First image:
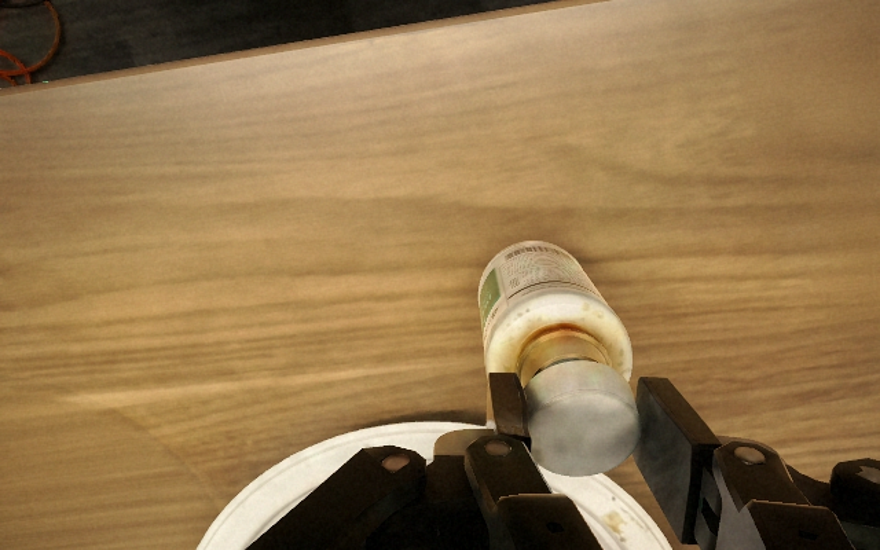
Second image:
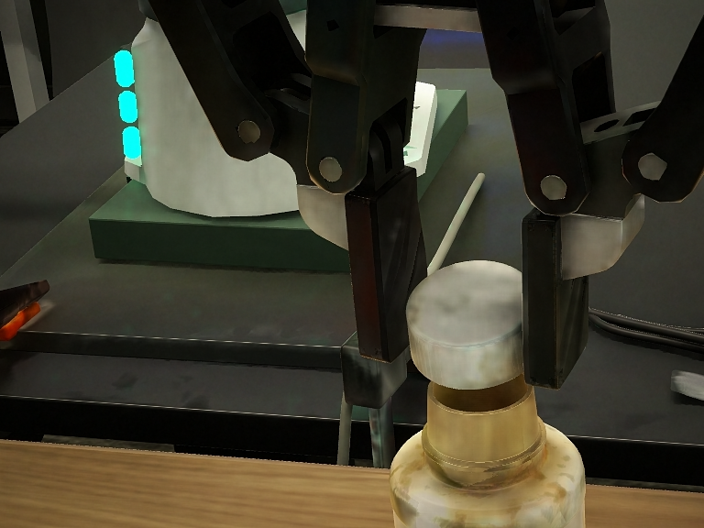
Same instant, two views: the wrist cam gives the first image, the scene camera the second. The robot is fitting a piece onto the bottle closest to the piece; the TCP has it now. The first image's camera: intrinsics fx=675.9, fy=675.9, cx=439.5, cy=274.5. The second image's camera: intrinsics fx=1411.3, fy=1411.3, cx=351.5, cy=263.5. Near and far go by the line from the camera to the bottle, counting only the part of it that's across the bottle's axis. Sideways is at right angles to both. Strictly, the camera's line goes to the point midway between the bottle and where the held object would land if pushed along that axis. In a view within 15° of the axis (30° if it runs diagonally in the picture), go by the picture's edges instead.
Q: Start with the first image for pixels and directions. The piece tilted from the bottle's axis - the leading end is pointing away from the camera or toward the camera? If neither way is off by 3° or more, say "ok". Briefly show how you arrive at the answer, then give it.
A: If it were straight, the piece would be seen about 27° from end-on
It's seen about 42° from end-on
Its rear end leans 42 - 27 = 15° away from the camera, so its leading end points toward the camera
So: toward

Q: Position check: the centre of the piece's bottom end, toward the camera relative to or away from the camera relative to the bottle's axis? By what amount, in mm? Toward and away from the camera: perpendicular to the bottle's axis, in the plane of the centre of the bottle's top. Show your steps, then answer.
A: The first image: leading end at [574, 404], bottle at [571, 394]
The second image: leading end at [477, 343], bottle at [480, 386]
Let g be the gap along the axis, d the offset away from the first image's camera, and s the offset to the right in the first image
s ≈ 0.0 mm
In the first image it looks 2.5 mm out along the axis: 0.44 g + 0.9 d = 2.5
In the second image it looks 8.9 mm out along the axis: 0.87 g - 0.5 d = 8.9
Solving: g = 9.2 mm, d = -1.7 mm
So: 1.7 mm toward
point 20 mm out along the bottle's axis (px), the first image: [585, 431]
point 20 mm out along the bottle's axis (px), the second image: [474, 301]
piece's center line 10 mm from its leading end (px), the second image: [470, 307]
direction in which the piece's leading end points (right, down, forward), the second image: [0.18, 0.76, 0.62]
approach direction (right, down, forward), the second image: [0.10, 0.90, 0.42]
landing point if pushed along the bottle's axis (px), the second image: [479, 382]
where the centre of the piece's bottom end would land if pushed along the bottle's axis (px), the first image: [568, 388]

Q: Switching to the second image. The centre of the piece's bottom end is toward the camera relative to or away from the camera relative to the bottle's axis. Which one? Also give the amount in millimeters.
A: 1.8 mm away

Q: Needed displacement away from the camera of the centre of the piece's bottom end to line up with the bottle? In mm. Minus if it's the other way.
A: -1.8
